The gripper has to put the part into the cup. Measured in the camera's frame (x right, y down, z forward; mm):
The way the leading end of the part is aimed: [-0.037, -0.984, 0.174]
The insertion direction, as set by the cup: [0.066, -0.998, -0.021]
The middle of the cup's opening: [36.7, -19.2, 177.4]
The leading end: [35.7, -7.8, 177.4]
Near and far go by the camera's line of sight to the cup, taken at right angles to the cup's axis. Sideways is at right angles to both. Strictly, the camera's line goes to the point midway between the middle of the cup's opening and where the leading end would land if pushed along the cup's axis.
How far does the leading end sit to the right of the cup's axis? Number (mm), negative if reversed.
0

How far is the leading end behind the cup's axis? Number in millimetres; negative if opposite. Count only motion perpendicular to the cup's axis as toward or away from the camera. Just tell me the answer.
0

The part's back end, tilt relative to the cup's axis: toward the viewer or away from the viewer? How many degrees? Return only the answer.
Toward, 10°

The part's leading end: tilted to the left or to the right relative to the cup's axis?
Left
